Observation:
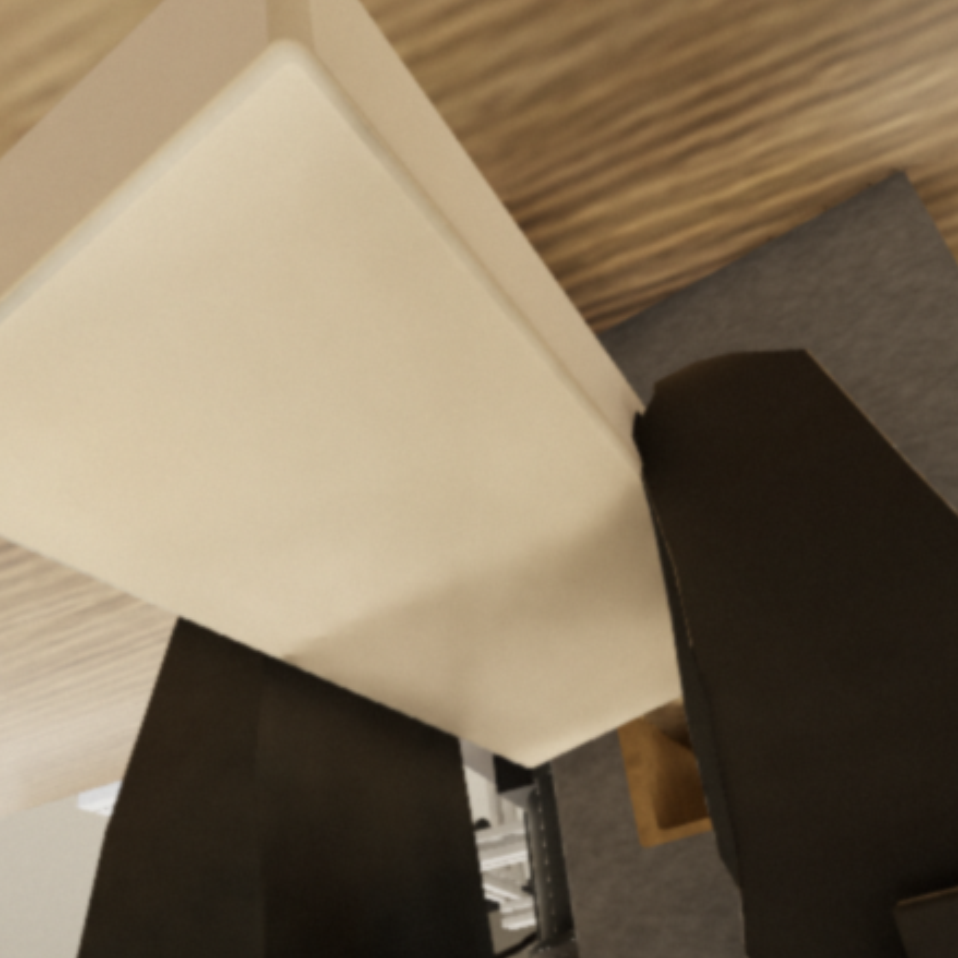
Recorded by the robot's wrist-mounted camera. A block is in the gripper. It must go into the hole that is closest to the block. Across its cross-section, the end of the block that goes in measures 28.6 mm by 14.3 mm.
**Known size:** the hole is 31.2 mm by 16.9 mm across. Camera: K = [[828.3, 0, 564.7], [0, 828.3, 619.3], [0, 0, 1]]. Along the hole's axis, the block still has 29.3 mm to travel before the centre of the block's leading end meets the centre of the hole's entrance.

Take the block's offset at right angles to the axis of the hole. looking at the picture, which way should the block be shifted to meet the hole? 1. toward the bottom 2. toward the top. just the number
1

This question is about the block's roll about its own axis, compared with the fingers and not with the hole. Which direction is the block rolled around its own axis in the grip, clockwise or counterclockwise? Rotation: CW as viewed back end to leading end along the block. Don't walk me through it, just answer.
counterclockwise

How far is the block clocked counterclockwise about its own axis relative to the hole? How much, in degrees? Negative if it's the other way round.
+8

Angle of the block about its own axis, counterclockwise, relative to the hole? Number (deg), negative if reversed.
+8
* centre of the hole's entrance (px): (755, 735)
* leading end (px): (632, 653)
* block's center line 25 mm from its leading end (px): (497, 543)
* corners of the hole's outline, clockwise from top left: (633, 712), (856, 634), (903, 762), (658, 832)
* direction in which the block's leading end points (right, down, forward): [0.48, 0.37, 0.80]
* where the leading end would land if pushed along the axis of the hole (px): (727, 728)
